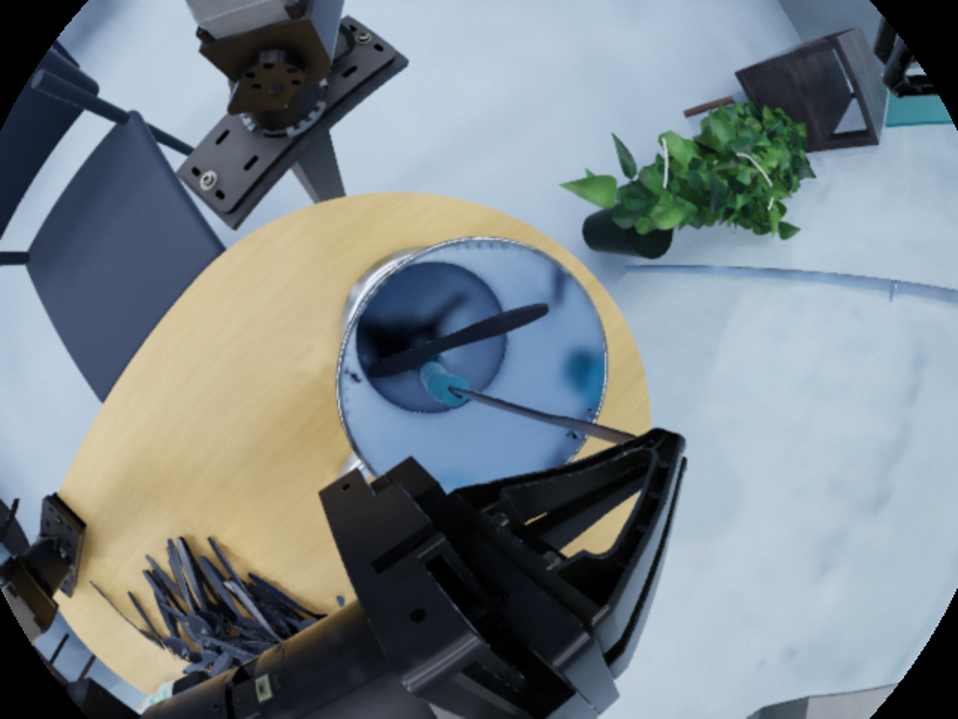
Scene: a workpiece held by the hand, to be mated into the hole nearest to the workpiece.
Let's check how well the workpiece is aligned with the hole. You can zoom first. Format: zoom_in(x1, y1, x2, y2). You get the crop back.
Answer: zoom_in(420, 320, 570, 470)
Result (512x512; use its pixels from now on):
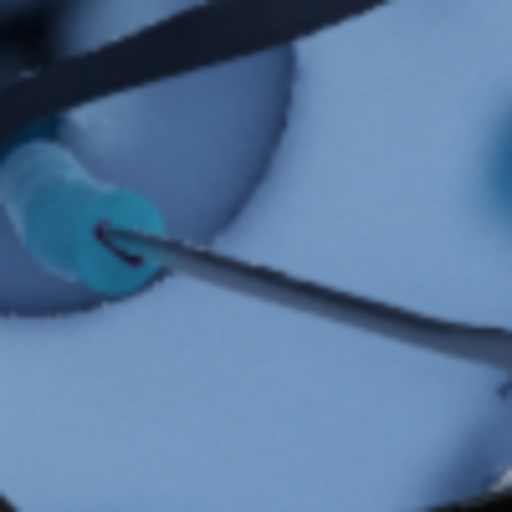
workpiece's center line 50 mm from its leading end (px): [271, 285]
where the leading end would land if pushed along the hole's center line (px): [110, 235]
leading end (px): [112, 236]
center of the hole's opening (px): [120, 243]
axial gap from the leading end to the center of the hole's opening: 0.7 mm
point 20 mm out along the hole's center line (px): [175, 263]
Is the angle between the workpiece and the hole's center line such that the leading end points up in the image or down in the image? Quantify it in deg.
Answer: down, 1°
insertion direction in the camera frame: [-0.55, -0.10, 0.83]
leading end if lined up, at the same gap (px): [122, 244]
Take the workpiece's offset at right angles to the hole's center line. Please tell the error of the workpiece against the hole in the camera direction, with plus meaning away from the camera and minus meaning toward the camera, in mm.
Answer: -2.7 mm
